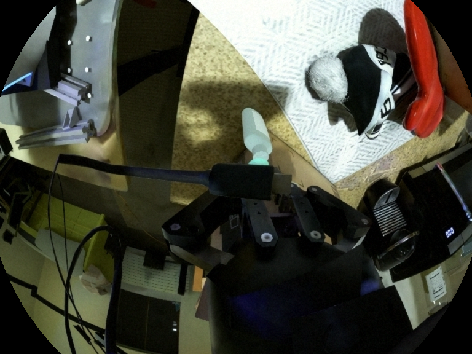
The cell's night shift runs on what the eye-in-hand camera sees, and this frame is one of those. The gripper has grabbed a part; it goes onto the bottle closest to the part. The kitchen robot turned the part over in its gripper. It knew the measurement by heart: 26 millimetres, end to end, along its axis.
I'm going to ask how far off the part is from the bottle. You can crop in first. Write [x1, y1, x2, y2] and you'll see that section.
[210, 110, 310, 210]
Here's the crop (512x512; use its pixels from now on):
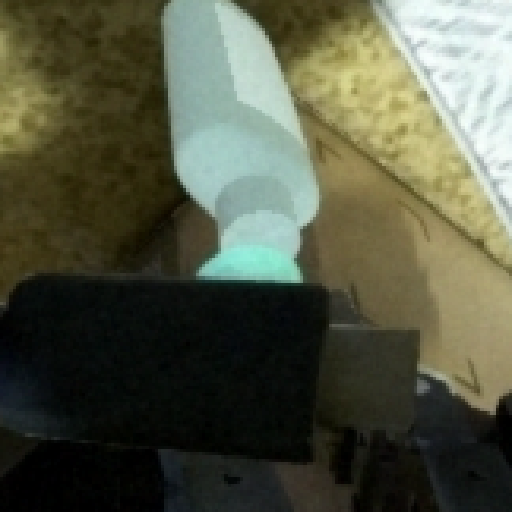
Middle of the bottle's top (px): (260, 243)
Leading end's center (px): (247, 286)
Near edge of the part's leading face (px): (240, 245)
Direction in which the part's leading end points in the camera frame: [-0.02, -0.73, 0.68]
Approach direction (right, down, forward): [-0.01, -0.72, 0.69]
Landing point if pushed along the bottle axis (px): (241, 246)
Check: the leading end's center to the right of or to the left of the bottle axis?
Left
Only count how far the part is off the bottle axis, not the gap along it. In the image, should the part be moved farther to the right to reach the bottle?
Yes
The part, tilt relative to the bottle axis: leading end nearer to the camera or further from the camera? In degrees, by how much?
0.6 deg nearer
